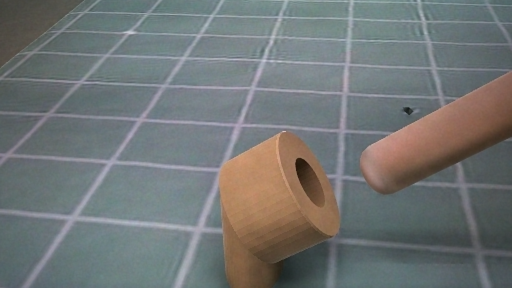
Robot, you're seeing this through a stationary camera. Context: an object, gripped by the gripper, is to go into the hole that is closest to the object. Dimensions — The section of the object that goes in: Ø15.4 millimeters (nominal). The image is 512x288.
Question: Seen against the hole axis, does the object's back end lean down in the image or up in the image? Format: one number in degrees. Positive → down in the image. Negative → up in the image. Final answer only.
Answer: -1
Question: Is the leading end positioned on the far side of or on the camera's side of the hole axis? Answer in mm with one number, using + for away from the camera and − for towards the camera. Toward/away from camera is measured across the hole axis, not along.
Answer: +6.2
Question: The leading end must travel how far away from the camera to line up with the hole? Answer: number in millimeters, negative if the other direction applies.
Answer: -6.2
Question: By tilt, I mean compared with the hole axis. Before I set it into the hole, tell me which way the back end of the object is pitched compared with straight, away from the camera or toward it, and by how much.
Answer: Toward the camera by 5°
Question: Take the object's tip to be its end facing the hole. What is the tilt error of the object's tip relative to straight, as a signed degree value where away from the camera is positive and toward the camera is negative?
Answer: +5°
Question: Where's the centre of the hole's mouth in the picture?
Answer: (310, 182)
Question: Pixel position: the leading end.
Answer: (369, 175)
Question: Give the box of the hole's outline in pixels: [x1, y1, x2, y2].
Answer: [295, 157, 324, 207]
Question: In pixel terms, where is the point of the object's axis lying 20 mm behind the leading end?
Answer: (430, 144)
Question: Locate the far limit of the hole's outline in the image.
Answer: (318, 178)
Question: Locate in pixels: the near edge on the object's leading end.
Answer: (362, 179)
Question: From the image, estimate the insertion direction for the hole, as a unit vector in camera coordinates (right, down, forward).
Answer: [-0.81, 0.44, 0.38]
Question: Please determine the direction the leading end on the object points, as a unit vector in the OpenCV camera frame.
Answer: [-0.76, 0.45, 0.46]
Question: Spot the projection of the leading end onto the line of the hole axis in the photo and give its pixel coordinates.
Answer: (355, 160)
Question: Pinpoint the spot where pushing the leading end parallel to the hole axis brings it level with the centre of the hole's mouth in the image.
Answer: (325, 196)
